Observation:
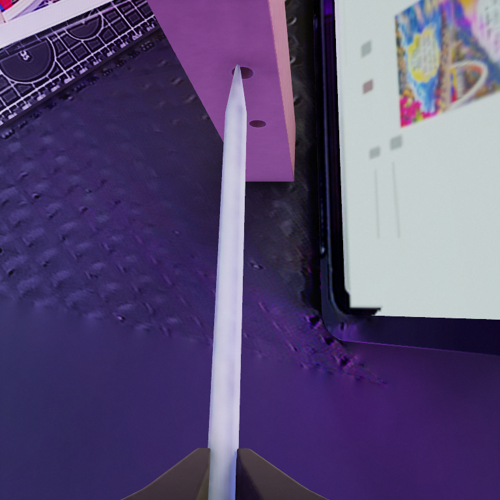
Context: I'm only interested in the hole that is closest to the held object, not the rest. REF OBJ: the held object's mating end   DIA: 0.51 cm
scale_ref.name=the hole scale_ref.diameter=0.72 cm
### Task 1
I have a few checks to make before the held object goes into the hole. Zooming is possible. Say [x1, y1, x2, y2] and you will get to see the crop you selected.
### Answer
[190, 20, 320, 150]
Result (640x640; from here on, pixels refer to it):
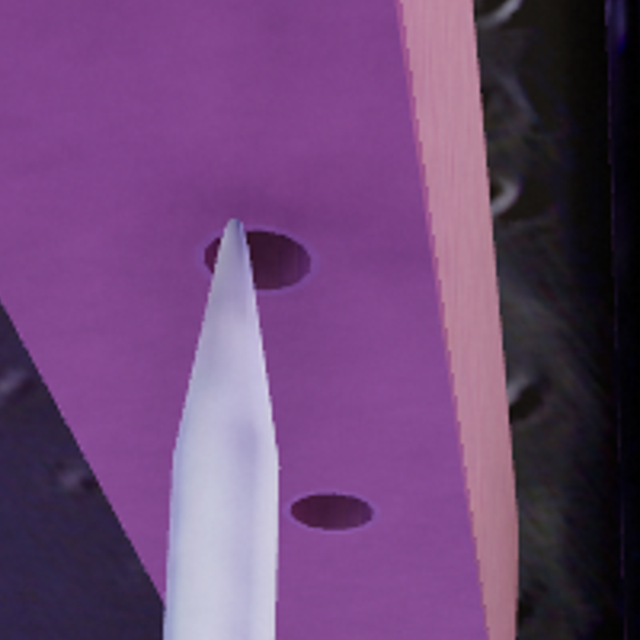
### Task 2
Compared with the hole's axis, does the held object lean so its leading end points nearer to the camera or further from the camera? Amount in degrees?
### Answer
15° further
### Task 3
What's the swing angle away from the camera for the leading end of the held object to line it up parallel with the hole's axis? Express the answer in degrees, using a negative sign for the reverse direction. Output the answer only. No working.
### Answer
-15
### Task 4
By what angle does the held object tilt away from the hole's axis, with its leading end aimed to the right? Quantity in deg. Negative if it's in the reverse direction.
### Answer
-1
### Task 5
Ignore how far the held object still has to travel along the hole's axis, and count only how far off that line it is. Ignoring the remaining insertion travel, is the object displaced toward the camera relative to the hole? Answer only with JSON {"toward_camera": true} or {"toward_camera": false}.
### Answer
{"toward_camera": true}
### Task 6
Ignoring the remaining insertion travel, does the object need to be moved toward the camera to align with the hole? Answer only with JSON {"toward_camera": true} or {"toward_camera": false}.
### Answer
{"toward_camera": false}
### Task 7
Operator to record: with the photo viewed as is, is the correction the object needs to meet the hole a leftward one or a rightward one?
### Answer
Rightward
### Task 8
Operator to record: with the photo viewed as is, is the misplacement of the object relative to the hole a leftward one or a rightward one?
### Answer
Leftward
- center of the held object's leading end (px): (234, 224)
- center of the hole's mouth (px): (257, 261)
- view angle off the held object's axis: 44°
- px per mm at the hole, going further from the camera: 8.4
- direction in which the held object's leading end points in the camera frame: [0.02, -0.93, 0.38]
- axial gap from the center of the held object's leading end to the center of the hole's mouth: 1.8 mm
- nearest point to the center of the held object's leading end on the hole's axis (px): (256, 287)
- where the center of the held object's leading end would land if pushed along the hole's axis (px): (236, 196)
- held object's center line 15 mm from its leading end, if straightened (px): (223, 454)
